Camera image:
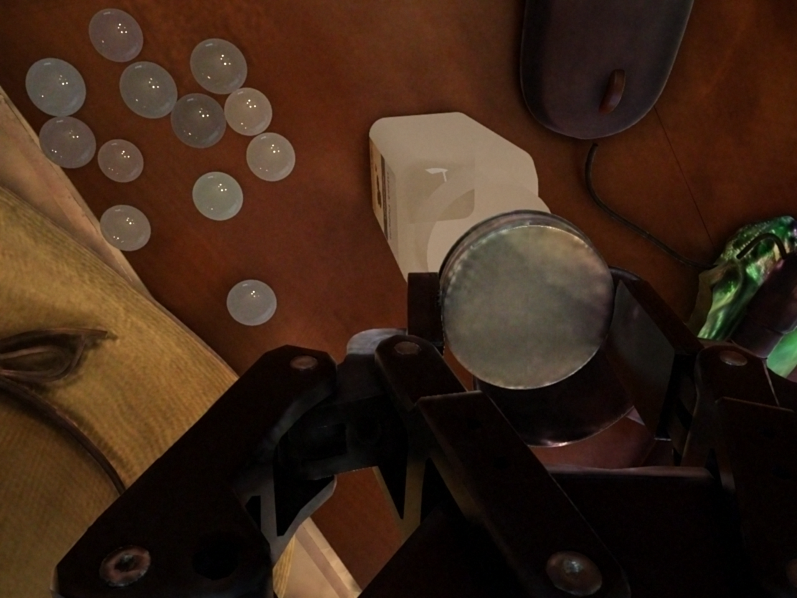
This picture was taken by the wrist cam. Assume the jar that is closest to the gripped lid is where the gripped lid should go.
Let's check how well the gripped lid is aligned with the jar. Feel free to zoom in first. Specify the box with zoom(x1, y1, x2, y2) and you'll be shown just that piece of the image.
zoom(360, 140, 640, 420)
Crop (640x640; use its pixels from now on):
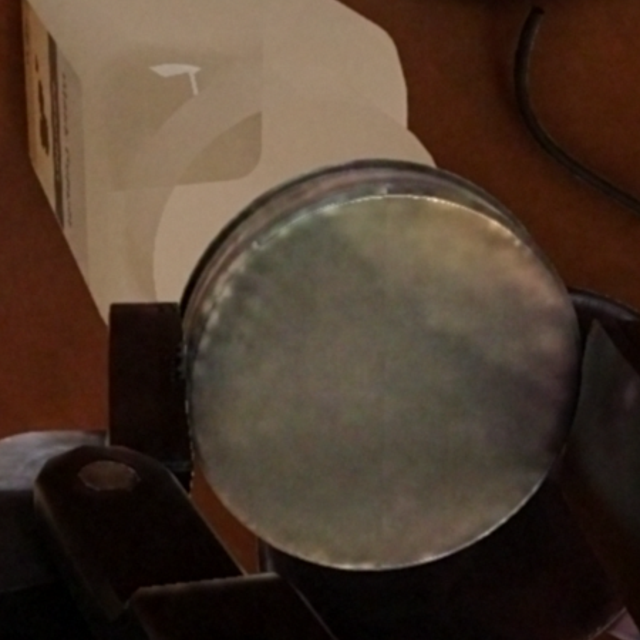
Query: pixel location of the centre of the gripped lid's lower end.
(363, 354)
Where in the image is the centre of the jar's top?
(303, 252)
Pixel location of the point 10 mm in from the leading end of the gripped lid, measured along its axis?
(381, 384)
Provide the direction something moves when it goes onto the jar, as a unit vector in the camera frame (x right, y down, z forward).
[-0.17, -0.42, 0.89]
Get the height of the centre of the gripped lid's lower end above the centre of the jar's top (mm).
20.0 mm
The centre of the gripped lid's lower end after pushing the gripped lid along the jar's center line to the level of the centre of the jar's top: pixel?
(310, 287)
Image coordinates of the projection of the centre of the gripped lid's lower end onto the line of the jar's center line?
(357, 316)
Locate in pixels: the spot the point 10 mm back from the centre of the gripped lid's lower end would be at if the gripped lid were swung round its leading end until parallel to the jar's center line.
(395, 393)
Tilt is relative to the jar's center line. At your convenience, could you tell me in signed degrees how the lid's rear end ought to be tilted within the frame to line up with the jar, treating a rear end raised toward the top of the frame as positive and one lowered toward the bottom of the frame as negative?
-7°
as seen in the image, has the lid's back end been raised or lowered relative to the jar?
it's been raised.
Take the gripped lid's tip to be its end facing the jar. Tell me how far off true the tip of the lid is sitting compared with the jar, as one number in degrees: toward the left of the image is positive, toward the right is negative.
-9°
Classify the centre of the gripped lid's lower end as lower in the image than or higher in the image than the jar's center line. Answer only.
lower
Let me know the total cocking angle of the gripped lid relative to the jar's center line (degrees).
12°
